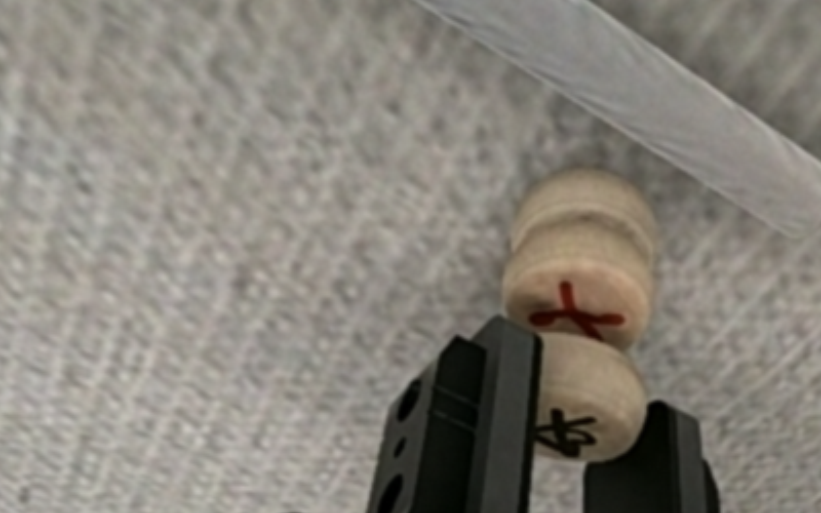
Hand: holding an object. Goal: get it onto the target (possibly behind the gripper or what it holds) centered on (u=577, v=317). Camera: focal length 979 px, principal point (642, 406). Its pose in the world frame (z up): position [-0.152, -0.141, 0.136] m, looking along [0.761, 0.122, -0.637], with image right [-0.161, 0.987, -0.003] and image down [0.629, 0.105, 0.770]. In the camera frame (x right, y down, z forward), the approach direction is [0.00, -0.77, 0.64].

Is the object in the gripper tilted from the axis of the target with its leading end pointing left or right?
Right
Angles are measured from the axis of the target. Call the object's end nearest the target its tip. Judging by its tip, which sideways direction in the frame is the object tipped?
Right
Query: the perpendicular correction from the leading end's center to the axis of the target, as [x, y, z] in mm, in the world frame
[-3.1, 0.0, 0.0]
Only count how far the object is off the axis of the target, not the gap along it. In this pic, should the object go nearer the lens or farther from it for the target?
Nearer
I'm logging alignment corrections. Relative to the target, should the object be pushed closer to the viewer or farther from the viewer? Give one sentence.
It should be pushed closer to the viewer.
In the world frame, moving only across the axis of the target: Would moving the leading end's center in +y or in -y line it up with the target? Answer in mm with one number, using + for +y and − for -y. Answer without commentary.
0.0
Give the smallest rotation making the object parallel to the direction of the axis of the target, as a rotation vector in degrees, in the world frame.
[-6, -12, 0]
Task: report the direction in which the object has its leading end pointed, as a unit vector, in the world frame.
[-0.20, 0.11, -0.97]
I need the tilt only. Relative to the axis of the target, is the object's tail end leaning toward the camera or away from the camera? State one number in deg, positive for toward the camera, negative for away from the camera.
-11
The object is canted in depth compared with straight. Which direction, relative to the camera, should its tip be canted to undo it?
Away from the camera
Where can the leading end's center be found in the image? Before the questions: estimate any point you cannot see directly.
(572, 369)
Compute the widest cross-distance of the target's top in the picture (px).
143 px
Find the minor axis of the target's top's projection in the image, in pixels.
101 px
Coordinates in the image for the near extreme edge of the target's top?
(580, 263)
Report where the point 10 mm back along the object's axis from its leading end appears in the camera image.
(560, 424)
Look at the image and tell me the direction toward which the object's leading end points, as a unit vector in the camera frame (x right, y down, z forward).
[0.14, -0.87, 0.48]
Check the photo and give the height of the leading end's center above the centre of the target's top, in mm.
8.8 mm
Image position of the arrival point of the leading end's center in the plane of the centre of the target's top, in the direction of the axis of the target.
(575, 330)
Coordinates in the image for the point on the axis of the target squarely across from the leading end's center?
(574, 356)
